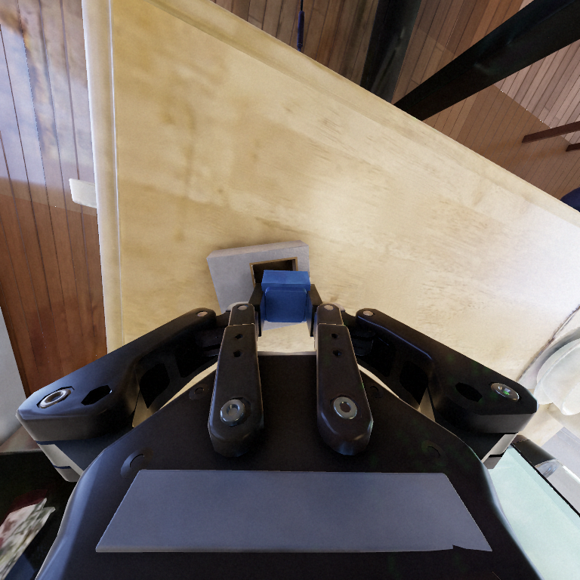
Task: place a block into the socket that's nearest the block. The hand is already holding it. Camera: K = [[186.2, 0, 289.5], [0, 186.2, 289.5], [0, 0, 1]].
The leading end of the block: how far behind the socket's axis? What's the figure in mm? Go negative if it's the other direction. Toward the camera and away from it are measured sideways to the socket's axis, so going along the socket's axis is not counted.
5
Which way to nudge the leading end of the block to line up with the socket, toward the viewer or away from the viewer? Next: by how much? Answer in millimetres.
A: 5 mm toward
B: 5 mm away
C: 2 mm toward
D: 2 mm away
A
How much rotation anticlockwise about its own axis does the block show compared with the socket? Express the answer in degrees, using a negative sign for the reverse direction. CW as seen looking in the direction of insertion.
-7
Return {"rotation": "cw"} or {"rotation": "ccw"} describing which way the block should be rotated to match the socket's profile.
{"rotation": "ccw"}
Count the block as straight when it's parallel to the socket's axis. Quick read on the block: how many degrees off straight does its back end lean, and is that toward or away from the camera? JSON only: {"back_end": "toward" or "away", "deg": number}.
{"back_end": "away", "deg": 5}
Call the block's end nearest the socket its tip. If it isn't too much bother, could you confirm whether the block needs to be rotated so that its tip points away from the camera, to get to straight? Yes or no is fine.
Yes
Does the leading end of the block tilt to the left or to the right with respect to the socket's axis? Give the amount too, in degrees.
12° right
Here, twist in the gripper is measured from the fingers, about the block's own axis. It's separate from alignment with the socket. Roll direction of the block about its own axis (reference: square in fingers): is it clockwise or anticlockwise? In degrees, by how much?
2° clockwise
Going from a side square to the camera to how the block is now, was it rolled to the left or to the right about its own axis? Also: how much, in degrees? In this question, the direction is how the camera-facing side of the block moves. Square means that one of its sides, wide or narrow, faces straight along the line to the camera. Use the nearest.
2° right
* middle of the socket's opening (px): [276, 282]
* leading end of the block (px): [285, 289]
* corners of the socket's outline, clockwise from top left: [251, 264], [295, 258], [298, 297], [258, 304]
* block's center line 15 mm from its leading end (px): [285, 300]
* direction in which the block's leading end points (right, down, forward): [-0.02, -0.53, 0.85]
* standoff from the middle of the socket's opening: 7 mm
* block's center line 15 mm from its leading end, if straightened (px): [289, 297]
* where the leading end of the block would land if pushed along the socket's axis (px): [283, 285]
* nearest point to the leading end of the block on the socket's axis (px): [277, 285]
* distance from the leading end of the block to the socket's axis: 7 mm
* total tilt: 13°
